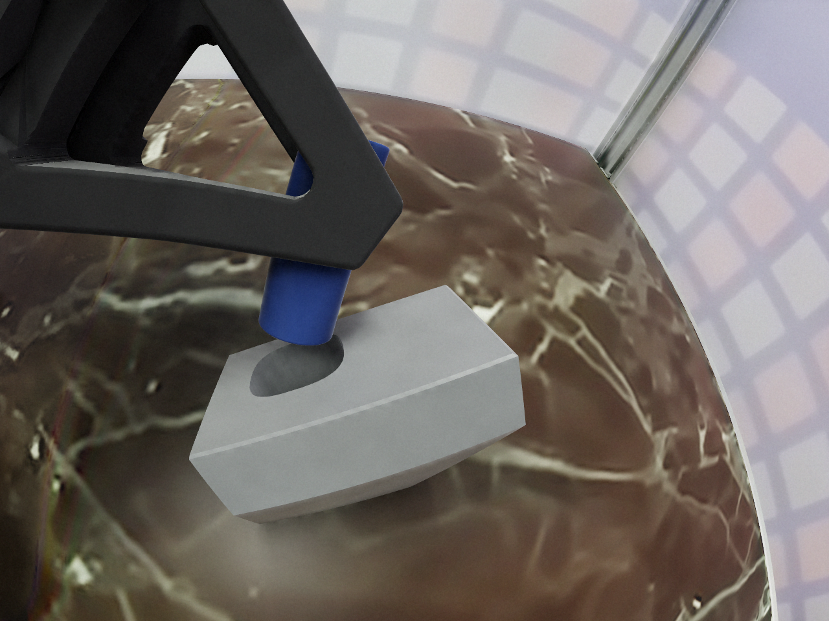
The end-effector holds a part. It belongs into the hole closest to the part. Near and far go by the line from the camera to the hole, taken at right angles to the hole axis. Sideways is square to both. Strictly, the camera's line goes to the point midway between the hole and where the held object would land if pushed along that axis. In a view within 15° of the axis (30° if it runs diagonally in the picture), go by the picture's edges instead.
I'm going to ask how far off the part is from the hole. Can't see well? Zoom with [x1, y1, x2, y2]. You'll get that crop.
[160, 240, 390, 470]
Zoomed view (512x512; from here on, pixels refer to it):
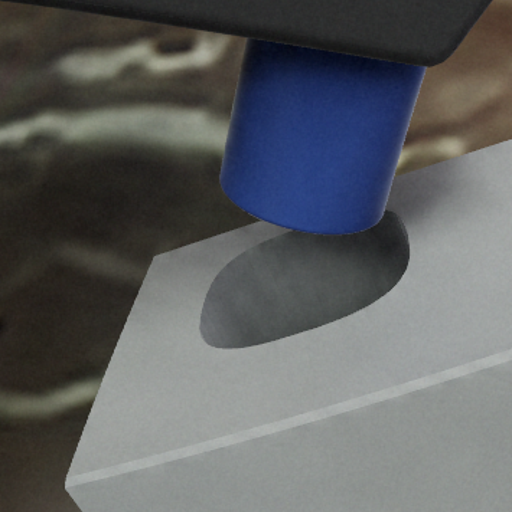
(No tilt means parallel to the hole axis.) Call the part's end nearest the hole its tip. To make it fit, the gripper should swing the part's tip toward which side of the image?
Right
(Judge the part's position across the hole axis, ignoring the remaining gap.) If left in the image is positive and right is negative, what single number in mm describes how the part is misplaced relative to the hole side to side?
-2.8 mm
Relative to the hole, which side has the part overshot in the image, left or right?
Right
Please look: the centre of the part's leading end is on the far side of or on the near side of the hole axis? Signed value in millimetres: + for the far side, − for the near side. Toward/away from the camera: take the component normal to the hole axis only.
+0.7
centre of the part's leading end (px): (301, 194)
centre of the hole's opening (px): (303, 273)
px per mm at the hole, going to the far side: 4.5
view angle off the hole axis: 65°
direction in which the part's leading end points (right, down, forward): [-0.31, 0.91, 0.29]
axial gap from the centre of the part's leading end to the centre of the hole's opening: 7.2 mm
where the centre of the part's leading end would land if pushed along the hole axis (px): (328, 259)
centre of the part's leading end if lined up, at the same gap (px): (275, 208)
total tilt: 32°
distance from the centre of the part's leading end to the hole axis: 2.9 mm
